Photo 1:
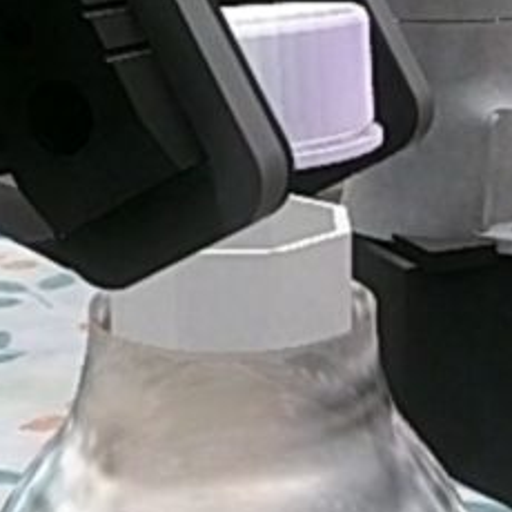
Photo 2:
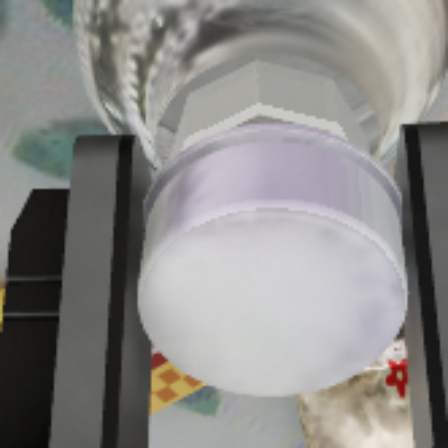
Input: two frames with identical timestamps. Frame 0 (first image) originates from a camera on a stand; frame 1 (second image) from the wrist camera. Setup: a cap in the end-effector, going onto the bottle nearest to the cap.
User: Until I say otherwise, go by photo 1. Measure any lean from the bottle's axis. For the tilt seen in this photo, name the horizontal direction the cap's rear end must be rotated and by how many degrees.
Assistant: Right, 3.7°

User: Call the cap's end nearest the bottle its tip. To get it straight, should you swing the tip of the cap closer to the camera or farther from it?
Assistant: farther
